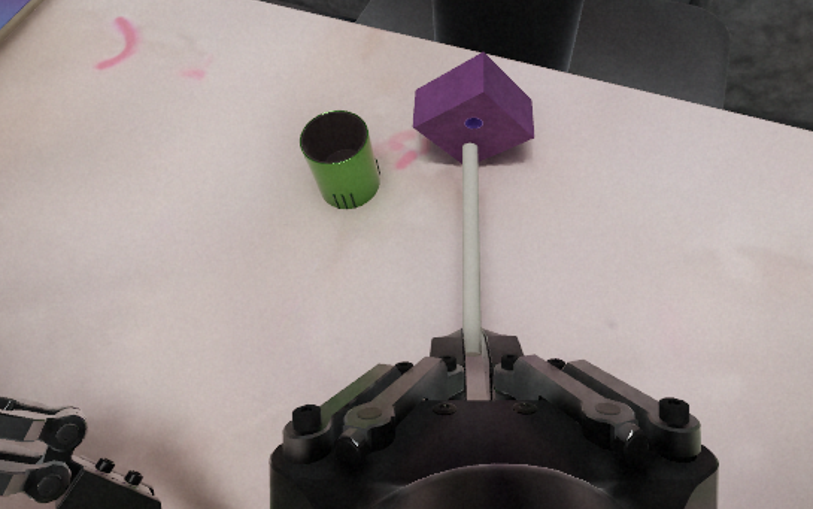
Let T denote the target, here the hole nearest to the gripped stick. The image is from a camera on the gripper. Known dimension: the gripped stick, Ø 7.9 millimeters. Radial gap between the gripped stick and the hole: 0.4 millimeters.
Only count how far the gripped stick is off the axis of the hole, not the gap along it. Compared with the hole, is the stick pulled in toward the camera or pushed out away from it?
Pushed out
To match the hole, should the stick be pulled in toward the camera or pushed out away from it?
Pulled in
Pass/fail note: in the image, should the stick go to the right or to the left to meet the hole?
To the right
